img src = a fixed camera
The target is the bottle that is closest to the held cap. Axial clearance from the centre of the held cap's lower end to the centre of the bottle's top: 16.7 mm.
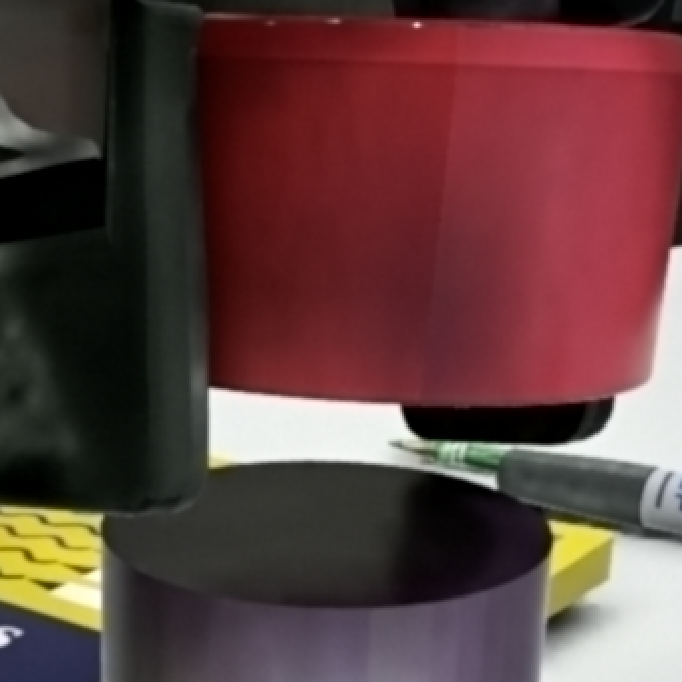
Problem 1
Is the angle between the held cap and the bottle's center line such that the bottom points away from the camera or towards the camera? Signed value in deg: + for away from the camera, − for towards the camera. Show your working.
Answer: Bottom at [350, 355]
20 mm back along its center line: [371, 119]
If it were straight, that would be at [362, 120]
The difference has a component of 2.5 px away from the camera
At about 1.35 px/mm, that's 2.5 / 1.35 = 1.9 mm
Its back end leans asin(1.9 / 20) = 5° that way, so its bottom points towards the camera
Answer: -5

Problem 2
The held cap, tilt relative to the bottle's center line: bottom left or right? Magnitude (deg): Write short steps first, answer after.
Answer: Bottom at [350, 355]
20 mm back along its center line: [371, 119]
If it were straight, that would be at [362, 120]
The difference has a component of 9.3 px right
At about 12.08 px/mm, that's 9.3 / 12.08 = 0.8 mm
Its back end leans asin(0.8 / 20) = 2° that way, so its bottom points left
Answer: left, 2°

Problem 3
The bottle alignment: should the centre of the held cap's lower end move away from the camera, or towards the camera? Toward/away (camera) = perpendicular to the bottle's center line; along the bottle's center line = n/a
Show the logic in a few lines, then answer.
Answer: Bottom at [350, 355], bottle at [323, 523]
Gap along the axis ≈ 16.7 mm
Pushed straight on, it lands at [341, 535]
Its miss has a component of 11.9 px towards the camera
Scale that way ≈ 3.45 px/mm
Offset = 11.9 / 3.45 = 3.4 mm
Answer: away
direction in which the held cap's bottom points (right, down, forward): [-0.03, 0.95, 0.30]
